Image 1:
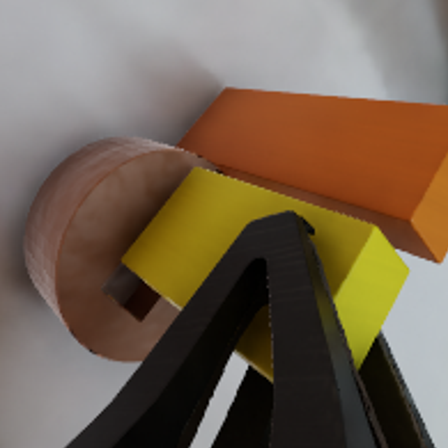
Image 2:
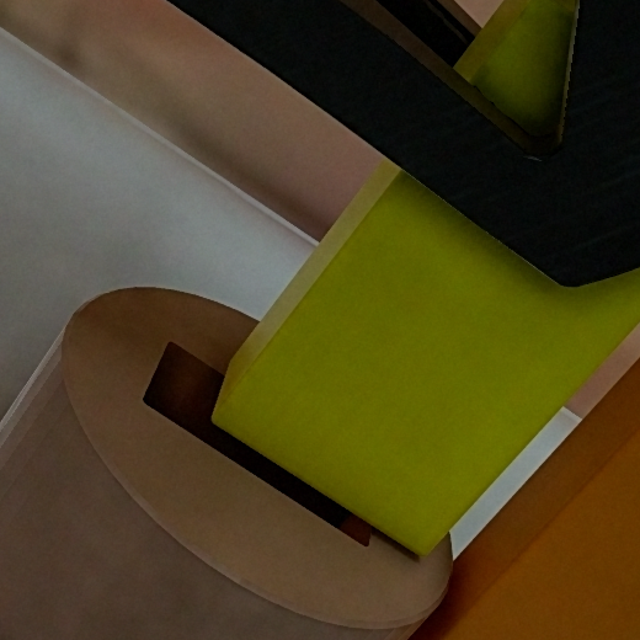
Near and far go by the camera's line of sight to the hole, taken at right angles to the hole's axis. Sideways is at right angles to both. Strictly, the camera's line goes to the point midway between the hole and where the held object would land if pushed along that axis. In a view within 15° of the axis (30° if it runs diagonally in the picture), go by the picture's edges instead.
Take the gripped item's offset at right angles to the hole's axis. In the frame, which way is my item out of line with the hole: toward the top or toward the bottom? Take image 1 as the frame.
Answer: top
